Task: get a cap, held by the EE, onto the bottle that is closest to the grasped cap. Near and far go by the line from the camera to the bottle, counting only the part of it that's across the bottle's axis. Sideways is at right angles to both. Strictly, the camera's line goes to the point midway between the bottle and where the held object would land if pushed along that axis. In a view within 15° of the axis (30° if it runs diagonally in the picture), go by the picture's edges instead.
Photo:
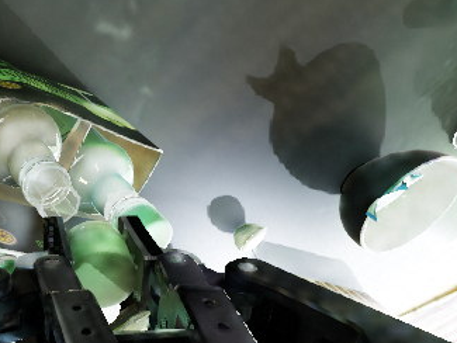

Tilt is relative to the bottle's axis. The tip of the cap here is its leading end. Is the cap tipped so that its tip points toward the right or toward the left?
Its tip points toward the right.
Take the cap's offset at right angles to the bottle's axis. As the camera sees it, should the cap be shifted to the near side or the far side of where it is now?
the far side
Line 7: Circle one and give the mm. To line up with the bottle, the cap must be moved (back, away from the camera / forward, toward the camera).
Back, away from the camera, 2.5 mm
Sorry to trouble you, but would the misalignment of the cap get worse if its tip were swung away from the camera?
Yes
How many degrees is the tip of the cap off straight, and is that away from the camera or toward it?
13°, away from the camera
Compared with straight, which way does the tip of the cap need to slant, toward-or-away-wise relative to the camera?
Toward the camera
